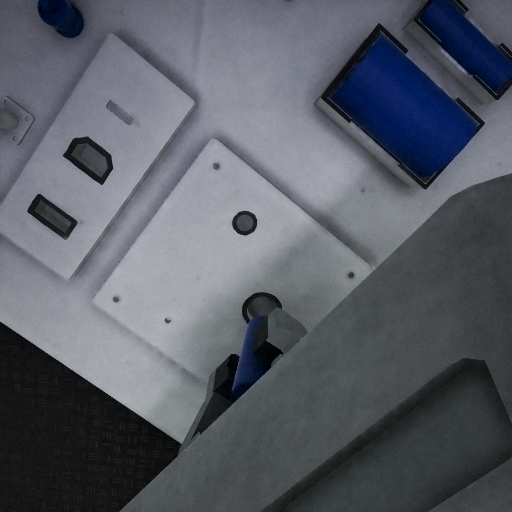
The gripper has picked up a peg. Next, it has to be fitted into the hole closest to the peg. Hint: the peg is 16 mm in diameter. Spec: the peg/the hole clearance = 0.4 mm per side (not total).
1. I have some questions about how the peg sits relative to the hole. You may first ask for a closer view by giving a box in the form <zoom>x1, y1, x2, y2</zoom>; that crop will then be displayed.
<zoom>200, 260, 340, 400</zoom>
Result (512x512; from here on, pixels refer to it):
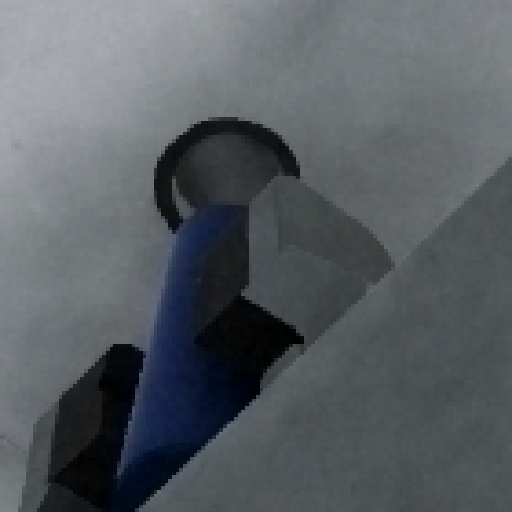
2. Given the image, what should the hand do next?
Tilt the peg's back end 5° right and 6° to the near side, pivoting on its leading end. Then push it straight in.
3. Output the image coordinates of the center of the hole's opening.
(229, 187)
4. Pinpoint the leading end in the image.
(231, 256)
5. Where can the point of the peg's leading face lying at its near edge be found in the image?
(229, 201)
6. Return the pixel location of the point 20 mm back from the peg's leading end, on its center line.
(217, 343)
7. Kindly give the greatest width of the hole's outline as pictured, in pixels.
115
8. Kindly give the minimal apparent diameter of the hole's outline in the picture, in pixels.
107
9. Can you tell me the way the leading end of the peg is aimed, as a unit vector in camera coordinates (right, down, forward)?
[0.10, -0.33, 0.94]
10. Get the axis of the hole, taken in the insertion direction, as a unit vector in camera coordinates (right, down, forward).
[0.01, -0.23, 0.97]
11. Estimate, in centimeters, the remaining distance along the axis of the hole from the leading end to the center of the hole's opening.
2.4 cm
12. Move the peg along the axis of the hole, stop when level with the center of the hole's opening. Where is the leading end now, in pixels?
(230, 188)
